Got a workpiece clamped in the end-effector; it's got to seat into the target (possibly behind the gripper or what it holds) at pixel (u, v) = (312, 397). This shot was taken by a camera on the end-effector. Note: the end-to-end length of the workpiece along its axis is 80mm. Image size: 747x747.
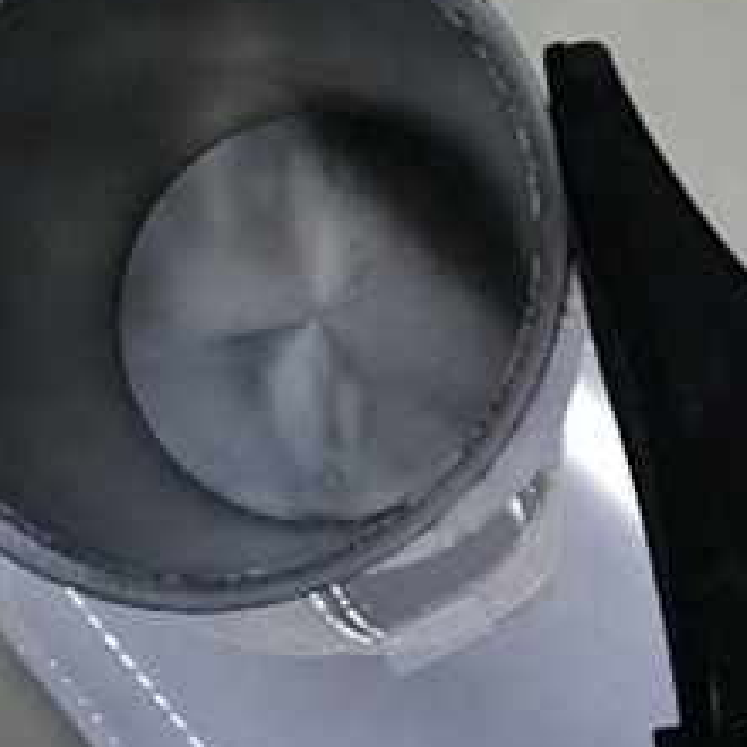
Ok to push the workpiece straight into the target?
Not yet. Swing the workpiece's rear end 6 degrees toward the top of the picture, pivoting on its bottom. Move the workpiece 9 mm to the left and 4 mm toward the bottom of the picture. Then guide it straight in.
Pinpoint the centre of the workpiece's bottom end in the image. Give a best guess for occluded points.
(335, 326)
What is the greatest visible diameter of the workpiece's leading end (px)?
492
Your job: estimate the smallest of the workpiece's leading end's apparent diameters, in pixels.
481
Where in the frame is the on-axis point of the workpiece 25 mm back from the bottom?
(303, 306)
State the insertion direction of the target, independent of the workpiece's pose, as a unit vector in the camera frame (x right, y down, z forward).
[0.13, 0.18, 0.97]
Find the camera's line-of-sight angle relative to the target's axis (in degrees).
14
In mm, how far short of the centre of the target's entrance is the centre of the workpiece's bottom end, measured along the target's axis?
Can't tell exactly from nearly end-on: about 9 to 36 mm. A side view would settle it.
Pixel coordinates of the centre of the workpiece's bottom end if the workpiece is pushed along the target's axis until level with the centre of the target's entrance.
(367, 370)
